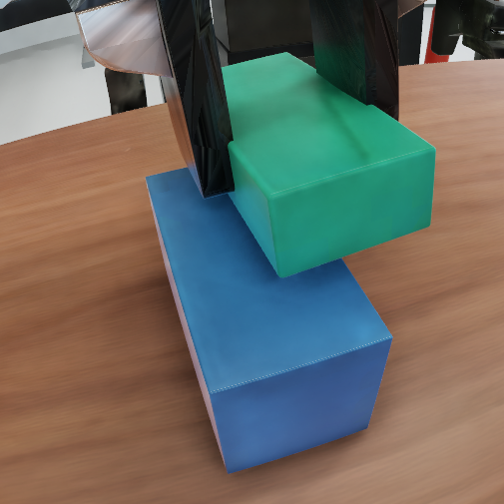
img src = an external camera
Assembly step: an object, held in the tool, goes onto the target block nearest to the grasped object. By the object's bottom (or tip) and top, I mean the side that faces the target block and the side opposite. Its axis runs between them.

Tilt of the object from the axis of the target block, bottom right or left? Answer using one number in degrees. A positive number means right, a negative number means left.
5.2
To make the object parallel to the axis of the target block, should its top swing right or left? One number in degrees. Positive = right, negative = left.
5.2
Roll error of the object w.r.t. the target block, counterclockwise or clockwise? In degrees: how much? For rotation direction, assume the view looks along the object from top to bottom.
Counterclockwise, 1.3 degrees
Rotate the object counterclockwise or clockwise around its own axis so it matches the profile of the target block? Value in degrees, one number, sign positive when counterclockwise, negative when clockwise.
-1.3
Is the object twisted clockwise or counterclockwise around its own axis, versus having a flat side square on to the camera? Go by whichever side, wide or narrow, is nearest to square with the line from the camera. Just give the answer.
Counterclockwise
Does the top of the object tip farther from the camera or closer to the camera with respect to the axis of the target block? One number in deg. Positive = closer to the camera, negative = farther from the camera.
-2.6
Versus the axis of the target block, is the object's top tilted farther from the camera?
Yes
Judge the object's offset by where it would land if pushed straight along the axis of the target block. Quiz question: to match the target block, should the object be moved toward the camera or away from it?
Toward it
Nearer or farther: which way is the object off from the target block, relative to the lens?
Farther
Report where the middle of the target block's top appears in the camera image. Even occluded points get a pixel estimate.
(245, 239)
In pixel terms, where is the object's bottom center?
(288, 169)
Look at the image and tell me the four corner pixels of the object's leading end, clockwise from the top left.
(190, 134), (294, 105), (433, 227), (278, 282)
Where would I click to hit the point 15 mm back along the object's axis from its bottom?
(279, 101)
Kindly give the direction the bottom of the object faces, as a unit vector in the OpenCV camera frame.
[0.16, 0.75, 0.65]
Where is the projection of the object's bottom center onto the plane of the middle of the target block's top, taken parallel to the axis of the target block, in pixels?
(289, 186)
